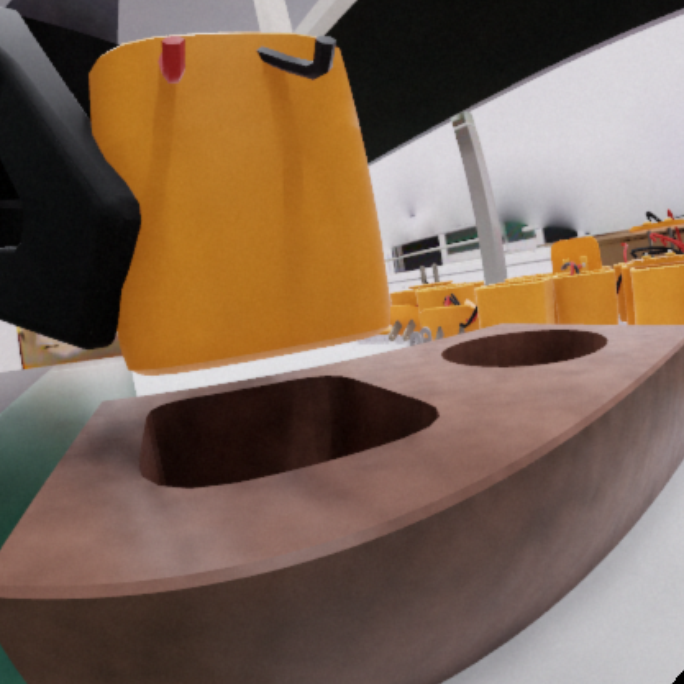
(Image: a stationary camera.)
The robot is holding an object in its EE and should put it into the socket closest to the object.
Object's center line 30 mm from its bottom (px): [215, 133]
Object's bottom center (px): [249, 349]
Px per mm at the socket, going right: 7.3
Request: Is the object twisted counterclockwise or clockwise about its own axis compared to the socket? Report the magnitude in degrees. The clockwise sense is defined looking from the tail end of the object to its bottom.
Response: Clockwise, 2°
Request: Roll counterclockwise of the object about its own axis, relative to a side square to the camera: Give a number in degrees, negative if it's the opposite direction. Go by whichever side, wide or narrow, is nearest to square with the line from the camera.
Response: 9
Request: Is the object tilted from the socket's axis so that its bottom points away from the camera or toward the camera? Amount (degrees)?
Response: Toward, 2°
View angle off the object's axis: 85°
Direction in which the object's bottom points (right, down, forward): [0.16, 0.99, -0.03]
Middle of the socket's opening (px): [271, 413]
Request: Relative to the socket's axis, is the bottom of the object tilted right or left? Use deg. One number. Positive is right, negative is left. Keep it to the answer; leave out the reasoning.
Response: 1
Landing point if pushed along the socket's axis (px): [259, 420]
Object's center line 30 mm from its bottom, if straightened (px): [219, 128]
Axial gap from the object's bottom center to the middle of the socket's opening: 9.6 mm
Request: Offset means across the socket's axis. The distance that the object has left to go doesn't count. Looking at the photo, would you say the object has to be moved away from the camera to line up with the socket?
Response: Yes
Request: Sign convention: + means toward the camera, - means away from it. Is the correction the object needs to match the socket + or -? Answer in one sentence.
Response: The correction is -.
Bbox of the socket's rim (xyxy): [138, 375, 439, 487]
